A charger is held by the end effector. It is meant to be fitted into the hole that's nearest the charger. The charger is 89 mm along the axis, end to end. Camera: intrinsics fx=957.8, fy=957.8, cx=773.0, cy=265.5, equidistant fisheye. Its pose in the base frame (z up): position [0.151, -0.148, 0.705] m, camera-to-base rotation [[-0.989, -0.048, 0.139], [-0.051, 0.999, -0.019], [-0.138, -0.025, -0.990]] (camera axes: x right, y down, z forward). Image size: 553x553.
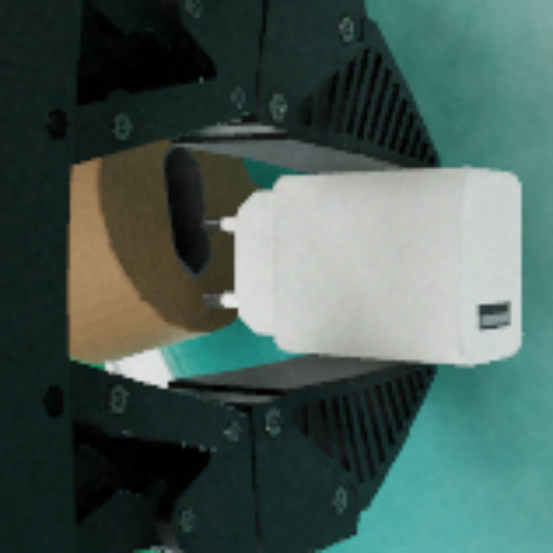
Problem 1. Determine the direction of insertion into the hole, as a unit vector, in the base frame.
[0.96, 0.28, 0.00]

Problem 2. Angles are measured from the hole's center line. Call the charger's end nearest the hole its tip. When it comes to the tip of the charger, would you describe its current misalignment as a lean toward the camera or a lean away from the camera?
Away

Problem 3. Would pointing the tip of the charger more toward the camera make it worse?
No

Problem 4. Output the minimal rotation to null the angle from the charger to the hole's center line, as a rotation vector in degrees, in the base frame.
[2, -6, 14]

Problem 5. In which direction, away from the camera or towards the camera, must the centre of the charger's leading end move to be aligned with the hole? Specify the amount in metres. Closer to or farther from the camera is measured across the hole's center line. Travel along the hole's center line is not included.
0.0062 m away

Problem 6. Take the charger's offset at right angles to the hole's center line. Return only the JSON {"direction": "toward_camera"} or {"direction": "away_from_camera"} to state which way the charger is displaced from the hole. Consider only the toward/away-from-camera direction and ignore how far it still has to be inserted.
{"direction": "toward_camera"}

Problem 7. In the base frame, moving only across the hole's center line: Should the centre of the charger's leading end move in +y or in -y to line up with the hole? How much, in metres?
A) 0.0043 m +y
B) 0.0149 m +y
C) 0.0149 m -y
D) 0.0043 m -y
C

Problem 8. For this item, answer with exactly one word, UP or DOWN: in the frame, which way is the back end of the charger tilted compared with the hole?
DOWN

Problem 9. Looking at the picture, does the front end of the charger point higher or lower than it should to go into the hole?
higher

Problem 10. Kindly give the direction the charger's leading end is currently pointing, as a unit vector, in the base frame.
[0.99, 0.03, -0.12]
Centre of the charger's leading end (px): (203, 261)
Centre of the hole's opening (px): (187, 208)
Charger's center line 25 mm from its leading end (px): (270, 262)
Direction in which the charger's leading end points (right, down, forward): [-0.97, -0.01, 0.25]
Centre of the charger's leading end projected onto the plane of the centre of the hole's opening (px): (190, 266)
